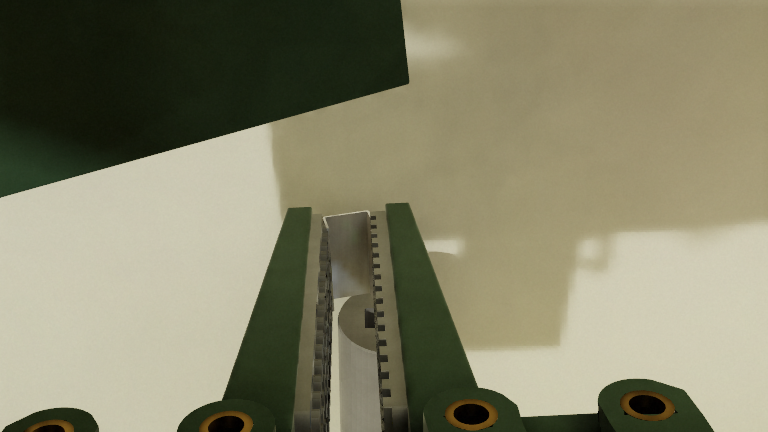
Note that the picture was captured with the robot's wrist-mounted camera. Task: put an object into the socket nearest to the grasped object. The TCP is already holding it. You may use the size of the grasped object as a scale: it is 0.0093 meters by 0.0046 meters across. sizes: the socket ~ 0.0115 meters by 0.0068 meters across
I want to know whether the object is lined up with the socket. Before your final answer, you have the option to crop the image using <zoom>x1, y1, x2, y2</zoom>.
<zoom>210, 132, 510, 432</zoom>
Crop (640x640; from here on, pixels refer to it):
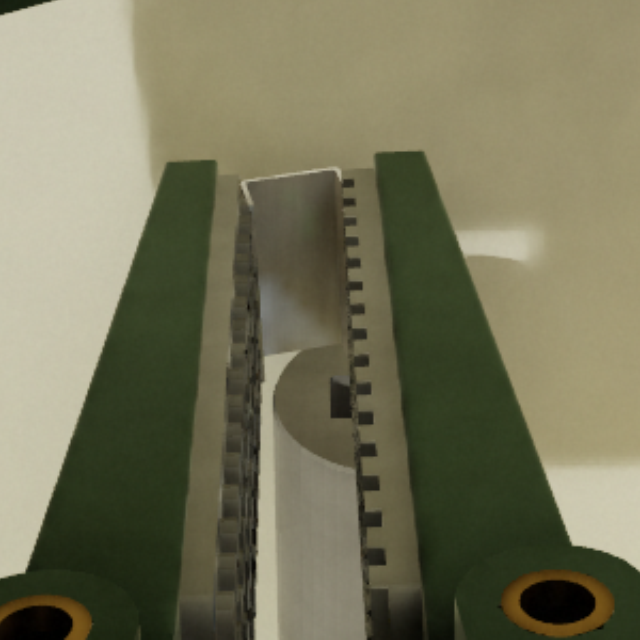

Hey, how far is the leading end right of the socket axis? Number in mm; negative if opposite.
-8.2

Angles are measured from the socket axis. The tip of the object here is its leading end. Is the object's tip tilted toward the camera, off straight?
Yes.

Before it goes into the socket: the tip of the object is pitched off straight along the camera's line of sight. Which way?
Toward the lens

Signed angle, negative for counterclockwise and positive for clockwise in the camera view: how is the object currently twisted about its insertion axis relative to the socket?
-12°

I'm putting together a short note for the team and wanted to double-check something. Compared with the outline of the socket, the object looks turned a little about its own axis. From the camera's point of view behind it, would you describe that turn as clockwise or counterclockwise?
Counterclockwise

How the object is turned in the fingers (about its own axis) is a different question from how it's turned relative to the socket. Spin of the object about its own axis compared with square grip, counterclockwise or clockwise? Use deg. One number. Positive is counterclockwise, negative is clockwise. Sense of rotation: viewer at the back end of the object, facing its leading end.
11

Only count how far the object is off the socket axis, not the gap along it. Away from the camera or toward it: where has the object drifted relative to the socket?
Toward it

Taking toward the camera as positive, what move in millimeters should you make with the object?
-10.6 mm

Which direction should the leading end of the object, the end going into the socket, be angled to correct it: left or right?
left

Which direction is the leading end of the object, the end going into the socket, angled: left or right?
right

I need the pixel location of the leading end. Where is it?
(303, 361)

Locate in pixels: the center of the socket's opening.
(385, 395)

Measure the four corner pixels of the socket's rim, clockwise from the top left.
(329, 375), (438, 373), (442, 416), (330, 418)

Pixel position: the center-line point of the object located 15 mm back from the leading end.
(296, 228)

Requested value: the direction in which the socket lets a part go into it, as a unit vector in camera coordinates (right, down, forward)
[-0.01, 0.83, 0.56]

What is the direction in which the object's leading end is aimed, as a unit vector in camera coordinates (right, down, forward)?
[0.03, 0.87, 0.50]

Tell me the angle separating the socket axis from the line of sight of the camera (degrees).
49 deg

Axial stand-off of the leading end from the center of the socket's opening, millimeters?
13.4 mm

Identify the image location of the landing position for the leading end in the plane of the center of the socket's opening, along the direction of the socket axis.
(304, 464)

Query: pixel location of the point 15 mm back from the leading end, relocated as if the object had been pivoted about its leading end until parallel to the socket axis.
(302, 234)
